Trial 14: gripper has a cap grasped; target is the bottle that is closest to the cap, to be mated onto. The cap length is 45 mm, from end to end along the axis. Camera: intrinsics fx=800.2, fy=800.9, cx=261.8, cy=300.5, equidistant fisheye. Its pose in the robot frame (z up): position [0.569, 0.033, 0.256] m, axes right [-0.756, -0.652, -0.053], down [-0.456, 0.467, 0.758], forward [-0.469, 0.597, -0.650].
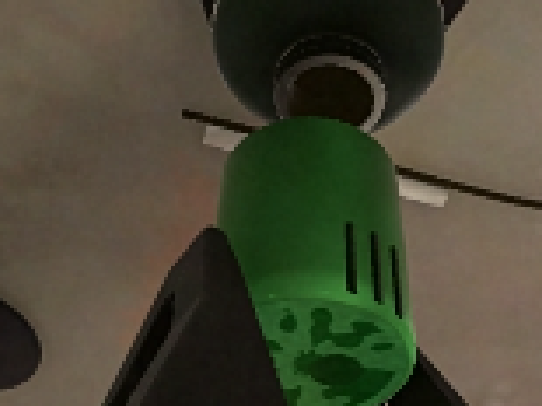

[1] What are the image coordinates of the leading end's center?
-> (309, 187)
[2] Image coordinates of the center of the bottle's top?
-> (330, 103)
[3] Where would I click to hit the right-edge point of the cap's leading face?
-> (397, 187)
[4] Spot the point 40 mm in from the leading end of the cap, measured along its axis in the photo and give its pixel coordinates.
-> (308, 340)
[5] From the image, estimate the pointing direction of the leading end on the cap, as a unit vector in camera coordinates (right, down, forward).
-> [0.05, -0.76, 0.65]
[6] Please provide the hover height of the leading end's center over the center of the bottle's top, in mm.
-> 27.6 mm
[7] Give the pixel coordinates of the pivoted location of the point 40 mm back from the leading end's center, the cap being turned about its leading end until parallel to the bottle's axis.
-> (306, 341)
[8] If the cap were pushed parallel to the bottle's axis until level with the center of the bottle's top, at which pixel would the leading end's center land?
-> (310, 109)
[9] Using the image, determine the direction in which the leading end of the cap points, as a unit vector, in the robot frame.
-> [0.00, 0.01, -1.00]
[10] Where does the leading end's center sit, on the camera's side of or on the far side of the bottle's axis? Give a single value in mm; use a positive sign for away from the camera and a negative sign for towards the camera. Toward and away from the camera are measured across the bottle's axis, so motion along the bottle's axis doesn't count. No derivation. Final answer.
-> 1.7
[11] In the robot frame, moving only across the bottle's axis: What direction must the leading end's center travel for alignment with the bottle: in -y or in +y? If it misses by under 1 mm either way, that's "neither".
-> -y
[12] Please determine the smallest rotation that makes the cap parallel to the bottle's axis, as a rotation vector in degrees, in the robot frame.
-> [-1, 0, 0]
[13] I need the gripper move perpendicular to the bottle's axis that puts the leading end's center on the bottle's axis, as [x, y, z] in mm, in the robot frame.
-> [-2.1, -4.4, 0.0]
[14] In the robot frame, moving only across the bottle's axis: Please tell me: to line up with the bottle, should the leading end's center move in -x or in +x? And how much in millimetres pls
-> -x, 2.1 mm
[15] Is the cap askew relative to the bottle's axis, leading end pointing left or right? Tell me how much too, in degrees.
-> 0°
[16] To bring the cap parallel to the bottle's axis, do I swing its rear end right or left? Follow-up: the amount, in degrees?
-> 0°
